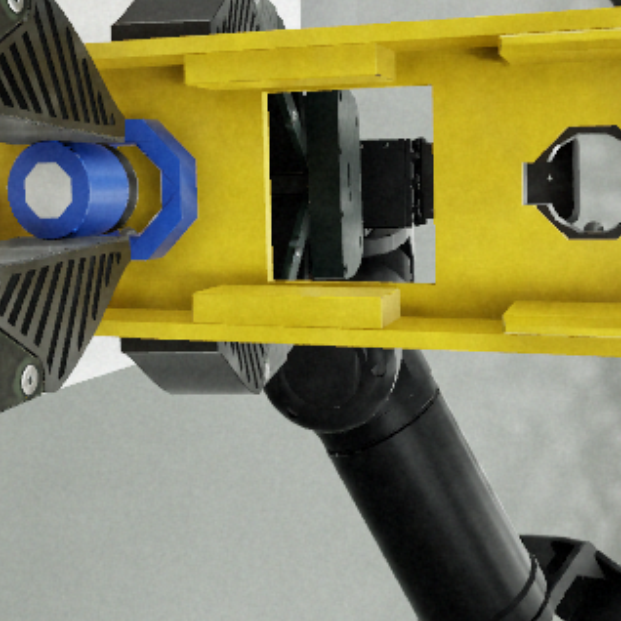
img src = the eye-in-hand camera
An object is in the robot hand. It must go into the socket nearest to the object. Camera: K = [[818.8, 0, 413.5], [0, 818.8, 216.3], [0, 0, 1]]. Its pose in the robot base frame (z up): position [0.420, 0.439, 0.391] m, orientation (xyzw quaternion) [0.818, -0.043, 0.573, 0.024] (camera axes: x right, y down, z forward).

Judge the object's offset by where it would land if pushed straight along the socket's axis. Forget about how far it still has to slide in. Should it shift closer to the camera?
No
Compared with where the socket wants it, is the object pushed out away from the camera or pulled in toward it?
Pulled in
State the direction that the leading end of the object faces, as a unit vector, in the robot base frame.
[1.00, -0.05, -0.07]
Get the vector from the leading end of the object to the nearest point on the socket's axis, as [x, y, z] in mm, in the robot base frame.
[-0.3, -0.5, -3.4]
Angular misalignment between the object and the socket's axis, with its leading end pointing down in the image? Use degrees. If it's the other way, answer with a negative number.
1
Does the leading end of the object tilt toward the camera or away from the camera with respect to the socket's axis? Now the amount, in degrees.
1° toward
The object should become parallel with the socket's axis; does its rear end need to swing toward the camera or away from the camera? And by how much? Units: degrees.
1° toward
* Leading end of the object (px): [104, 188]
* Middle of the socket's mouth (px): [118, 189]
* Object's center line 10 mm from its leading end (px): [76, 189]
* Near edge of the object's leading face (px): [141, 186]
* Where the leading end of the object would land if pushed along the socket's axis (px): [129, 187]
